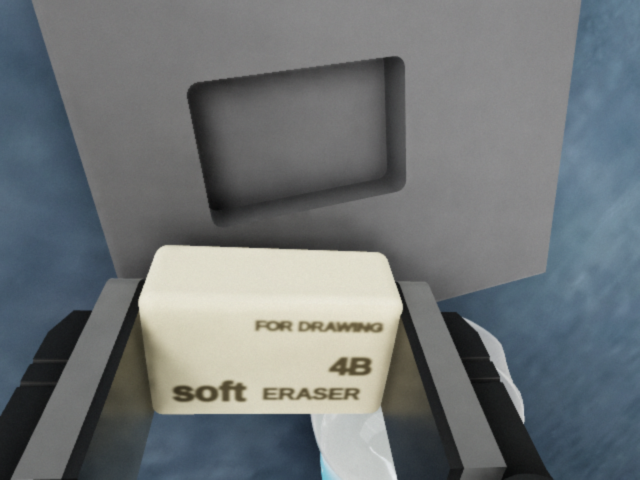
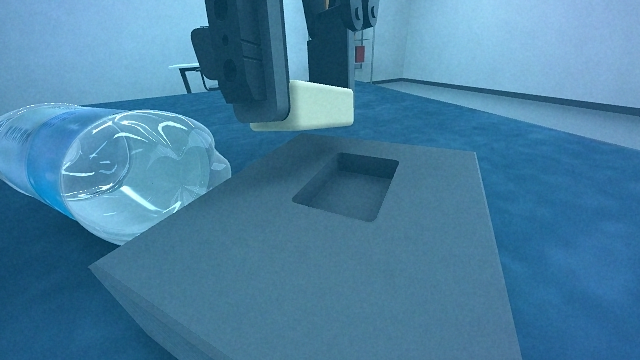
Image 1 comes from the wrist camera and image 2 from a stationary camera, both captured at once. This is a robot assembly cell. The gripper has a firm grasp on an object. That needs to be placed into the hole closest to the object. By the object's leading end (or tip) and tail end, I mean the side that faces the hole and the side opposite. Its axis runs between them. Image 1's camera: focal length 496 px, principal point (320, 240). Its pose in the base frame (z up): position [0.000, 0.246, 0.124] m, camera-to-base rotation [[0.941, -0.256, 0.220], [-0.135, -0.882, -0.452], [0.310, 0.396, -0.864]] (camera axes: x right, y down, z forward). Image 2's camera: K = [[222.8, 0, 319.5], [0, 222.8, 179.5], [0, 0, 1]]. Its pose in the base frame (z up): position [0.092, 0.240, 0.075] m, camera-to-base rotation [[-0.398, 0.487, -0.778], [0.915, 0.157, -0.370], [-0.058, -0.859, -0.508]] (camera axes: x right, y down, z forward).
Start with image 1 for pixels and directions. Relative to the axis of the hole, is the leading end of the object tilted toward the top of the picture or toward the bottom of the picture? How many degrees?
up, 7 deg
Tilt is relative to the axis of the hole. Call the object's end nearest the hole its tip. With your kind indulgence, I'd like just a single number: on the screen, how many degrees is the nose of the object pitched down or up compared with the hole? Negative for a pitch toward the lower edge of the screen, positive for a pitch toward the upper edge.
+7°
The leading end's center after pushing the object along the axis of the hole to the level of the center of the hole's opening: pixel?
(258, 272)
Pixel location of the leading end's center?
(272, 302)
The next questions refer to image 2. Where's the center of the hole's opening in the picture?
(351, 178)
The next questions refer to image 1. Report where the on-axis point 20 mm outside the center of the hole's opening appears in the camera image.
(344, 171)
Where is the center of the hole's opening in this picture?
(308, 143)
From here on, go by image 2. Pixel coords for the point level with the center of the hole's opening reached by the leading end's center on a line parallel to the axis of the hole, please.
(308, 154)
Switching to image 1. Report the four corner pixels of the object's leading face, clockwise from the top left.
(157, 240), (386, 248), (366, 353), (167, 351)
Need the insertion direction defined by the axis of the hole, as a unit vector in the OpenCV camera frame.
[-0.31, -0.40, 0.86]
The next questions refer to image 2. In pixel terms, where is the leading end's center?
(306, 128)
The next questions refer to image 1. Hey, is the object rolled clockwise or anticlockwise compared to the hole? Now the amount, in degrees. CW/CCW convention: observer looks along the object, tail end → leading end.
clockwise, 9 deg
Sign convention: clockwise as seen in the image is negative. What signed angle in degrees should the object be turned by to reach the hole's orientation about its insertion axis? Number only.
9
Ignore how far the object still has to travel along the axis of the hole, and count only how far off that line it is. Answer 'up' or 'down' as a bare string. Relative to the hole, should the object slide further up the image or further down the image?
up
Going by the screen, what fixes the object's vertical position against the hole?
Bring it higher
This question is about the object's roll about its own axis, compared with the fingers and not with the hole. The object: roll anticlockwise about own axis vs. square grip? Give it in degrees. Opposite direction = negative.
-1
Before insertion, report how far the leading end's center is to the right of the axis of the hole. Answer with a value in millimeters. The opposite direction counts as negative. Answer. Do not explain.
-11.1
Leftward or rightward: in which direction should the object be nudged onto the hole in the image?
Rightward
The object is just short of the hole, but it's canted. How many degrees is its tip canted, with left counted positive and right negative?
-13°
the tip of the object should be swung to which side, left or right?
left
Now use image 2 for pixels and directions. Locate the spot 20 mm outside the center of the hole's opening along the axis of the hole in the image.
(352, 124)
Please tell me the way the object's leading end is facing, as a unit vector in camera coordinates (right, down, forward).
[0.04, 0.96, 0.26]
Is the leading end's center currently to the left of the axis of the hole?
yes
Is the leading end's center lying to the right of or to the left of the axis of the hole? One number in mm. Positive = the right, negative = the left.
-16.9
